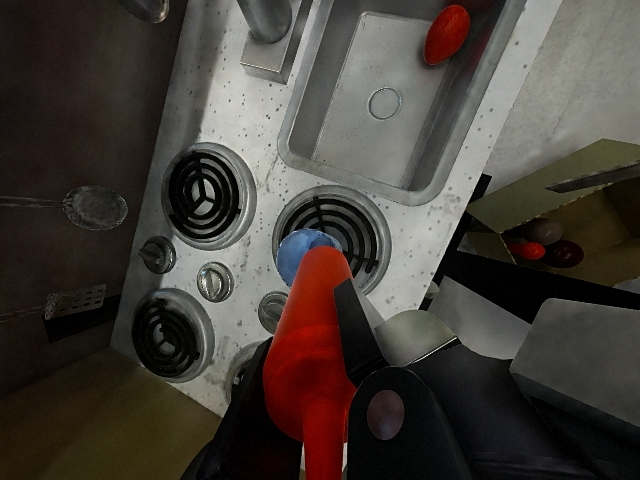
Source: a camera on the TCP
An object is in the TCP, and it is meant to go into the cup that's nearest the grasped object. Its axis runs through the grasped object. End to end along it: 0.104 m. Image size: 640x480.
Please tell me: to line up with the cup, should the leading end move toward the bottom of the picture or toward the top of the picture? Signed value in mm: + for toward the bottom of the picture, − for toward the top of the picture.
-3
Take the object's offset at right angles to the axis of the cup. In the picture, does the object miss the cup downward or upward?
It misses downward in the picture.
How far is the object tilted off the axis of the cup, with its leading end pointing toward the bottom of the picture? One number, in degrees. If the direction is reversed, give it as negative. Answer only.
-9.7
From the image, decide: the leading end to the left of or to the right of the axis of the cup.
right
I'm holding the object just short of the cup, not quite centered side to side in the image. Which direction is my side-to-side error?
Rightward.
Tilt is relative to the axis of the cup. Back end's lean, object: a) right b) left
a
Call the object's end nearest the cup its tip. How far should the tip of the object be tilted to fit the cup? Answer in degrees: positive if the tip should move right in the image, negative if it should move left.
+11.1°
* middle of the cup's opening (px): (307, 261)
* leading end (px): (323, 268)
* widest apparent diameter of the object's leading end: 48 px
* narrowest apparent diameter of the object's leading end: 45 px
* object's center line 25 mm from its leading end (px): (323, 285)
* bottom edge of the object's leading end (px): (323, 290)
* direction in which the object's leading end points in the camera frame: [0.02, -0.23, 0.97]
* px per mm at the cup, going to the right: 1.3
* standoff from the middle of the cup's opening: 5 mm
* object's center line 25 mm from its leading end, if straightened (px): (315, 277)
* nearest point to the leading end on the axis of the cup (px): (304, 262)
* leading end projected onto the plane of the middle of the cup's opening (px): (325, 266)
